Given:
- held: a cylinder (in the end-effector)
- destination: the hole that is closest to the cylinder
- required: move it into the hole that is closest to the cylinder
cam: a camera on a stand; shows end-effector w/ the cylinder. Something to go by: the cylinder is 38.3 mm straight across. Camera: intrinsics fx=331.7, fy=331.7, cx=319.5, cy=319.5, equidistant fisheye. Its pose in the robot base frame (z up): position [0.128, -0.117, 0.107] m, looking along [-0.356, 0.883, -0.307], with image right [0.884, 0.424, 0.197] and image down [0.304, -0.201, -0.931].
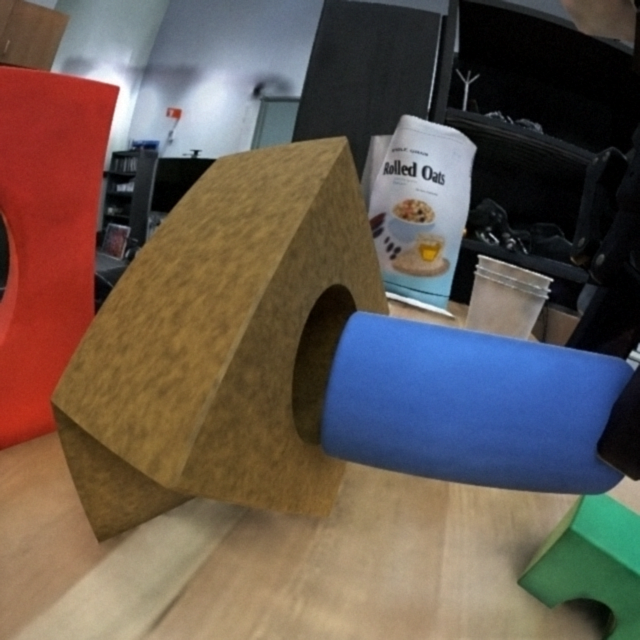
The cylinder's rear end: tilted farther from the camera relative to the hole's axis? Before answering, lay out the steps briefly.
If it were straight, the cylinder would be seen about 71° from end-on
It's seen about 80° from end-on
Its rear end leans 80 - 71 = 9° farther from the camera, so its leading end points closer to the camera
Final answer: Yes

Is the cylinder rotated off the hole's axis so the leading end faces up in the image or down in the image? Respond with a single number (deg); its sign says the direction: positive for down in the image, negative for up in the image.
-1

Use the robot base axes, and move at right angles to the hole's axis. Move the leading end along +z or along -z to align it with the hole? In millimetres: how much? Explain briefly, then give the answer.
Move down in the image ≈ -4.0 mm, along [0.18, -0.41, -0.89]
Move farther from the camera ≈ 0.4 mm, along [0.08, 0.91, -0.40]
z: -4.0 × -0.89 + 0.4 × -0.4 = 3.4 mm
Final answer: +z, 3.4 mm

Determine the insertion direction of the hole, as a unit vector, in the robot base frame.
[-0.98, 0.00, -0.20]

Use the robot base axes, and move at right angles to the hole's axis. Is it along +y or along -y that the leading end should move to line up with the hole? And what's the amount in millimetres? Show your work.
Move down in the image ≈ -4.0 mm, along [0.18, -0.41, -0.89]
Move farther from the camera ≈ 0.4 mm, along [0.08, 0.91, -0.40]
y: -4.0 × -0.41 + 0.4 × 0.91 = 2.0 mm
Final answer: +y, 2.0 mm

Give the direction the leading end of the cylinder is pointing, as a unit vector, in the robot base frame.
[-0.98, -0.13, -0.12]

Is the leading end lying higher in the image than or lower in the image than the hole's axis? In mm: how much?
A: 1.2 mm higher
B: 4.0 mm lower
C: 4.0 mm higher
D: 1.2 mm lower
B
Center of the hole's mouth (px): [332, 366]
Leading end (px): [342, 383]
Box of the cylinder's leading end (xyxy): [318, 310, 359, 454]
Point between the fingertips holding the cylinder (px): [584, 431]
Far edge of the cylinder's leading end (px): [353, 383]
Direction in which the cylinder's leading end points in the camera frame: [-0.95, -0.17, 0.27]
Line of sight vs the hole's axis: 69 degrees
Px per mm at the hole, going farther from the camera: 1.3
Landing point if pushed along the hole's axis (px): [329, 381]
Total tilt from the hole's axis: 9 degrees
